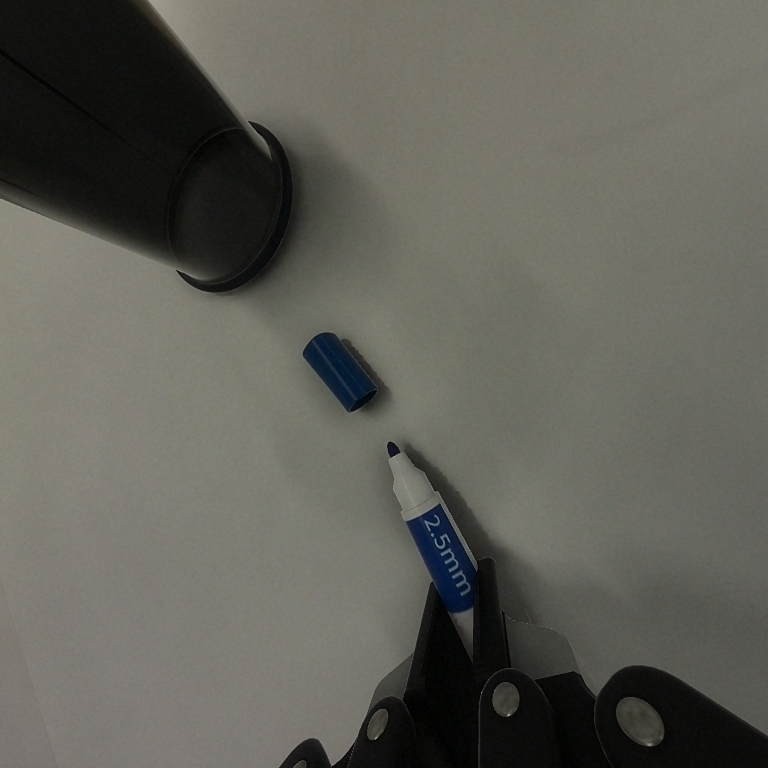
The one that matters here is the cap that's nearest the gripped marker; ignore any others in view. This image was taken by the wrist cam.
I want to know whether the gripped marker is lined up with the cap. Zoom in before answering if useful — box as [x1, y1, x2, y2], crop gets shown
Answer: [280, 360, 460, 540]
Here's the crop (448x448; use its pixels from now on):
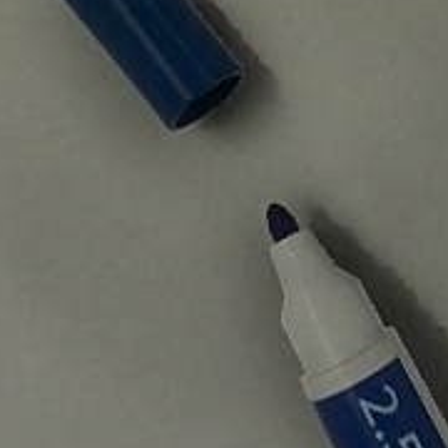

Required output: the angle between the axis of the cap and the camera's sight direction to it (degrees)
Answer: 78°

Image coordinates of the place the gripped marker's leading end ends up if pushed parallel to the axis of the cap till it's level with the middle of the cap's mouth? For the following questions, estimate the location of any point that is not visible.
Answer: [197, 109]

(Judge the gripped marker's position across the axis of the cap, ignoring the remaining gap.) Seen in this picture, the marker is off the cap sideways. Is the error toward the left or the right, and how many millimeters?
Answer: Toward the left, 2.3 mm

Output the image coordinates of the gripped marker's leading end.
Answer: [271, 203]

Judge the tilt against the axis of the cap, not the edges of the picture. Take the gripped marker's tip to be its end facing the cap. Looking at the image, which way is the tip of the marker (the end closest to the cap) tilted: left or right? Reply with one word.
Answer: right

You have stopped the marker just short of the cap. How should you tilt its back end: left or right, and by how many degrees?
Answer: Right, 11°

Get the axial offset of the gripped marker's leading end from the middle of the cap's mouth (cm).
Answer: 1.95 cm

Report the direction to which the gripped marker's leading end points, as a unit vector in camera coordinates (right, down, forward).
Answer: [-0.45, -0.83, 0.34]

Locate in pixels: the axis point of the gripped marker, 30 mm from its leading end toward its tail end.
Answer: [367, 393]

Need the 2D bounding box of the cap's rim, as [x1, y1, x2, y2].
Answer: [174, 74, 240, 127]

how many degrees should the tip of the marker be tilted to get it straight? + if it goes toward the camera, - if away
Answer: +7°

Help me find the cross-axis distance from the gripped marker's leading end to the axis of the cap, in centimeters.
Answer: 0.23 cm
